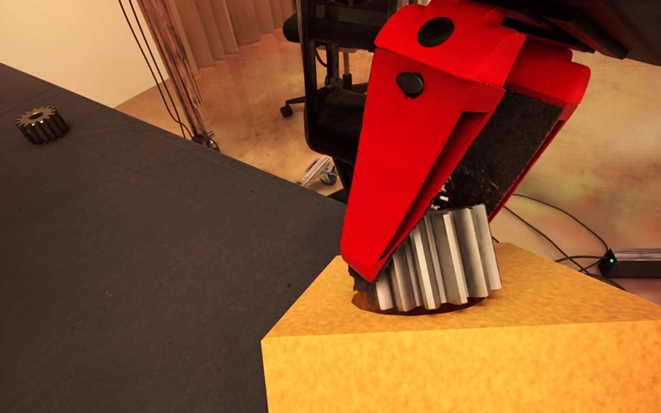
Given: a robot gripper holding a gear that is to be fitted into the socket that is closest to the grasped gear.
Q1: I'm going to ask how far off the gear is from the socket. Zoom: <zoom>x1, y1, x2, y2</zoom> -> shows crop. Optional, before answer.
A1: <zoom>260, 63, 610, 413</zoom>
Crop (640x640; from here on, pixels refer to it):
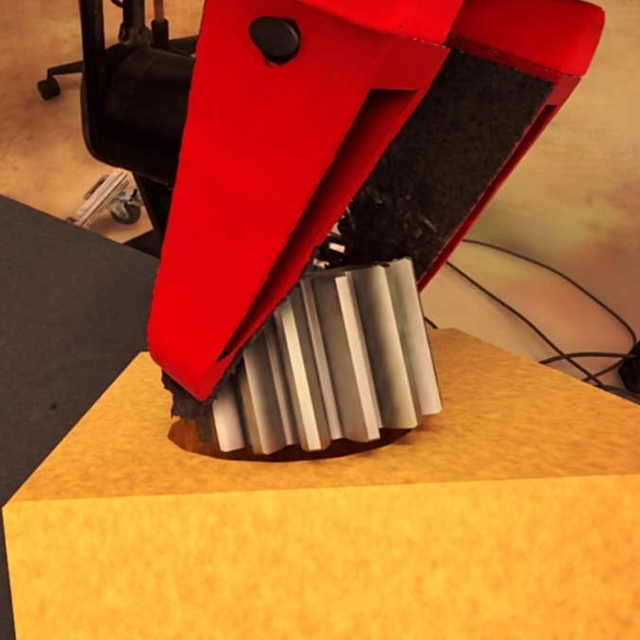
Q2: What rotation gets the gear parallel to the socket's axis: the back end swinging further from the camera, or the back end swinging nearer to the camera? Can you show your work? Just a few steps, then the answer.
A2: If it were straight, the gear would be seen about 75° from end-on
It's seen about 77° from end-on
Its back end leans 77 - 75 = 2° further from the camera, so its leading end points nearer to the camera
Answer: nearer
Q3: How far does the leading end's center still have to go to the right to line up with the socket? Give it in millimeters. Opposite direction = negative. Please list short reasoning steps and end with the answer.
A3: Leading end at [316, 418], socket at [285, 423]
Gap along the axis ≈ 2.4 mm
Pushed straight in, it lands at [317, 431]
Its miss has a component of 31.2 px to the right
Scale that way ≈ 5.58 px/mm
Offset = 31.2 / 5.58 = 5.6 mm
Answer: -5.6
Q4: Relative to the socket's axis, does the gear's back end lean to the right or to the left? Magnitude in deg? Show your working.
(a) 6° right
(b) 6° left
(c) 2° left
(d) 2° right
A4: Leading end at [316, 418]
20 mm back along its center line: [293, 308]
If it were straight, that would be at [305, 307]
The difference has a component of 11.6 px to the left
At about 5.74 px/mm, that's 11.6 / 5.74 = 2.0 mm
Its back end leans asin(2.0 / 20) = 6° that way, so its leading end points to the right
Answer: b
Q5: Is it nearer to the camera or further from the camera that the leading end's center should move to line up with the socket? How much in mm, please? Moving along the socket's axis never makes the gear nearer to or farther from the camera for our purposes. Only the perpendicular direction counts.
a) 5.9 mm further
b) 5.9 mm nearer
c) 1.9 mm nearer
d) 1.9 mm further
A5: a
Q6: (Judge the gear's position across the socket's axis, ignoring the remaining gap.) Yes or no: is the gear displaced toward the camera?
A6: Yes
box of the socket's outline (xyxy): [167, 395, 412, 462]
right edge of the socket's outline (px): [411, 417]
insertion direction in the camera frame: [0.10, 0.99, 0.02]
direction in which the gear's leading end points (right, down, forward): [0.20, 0.98, -0.04]
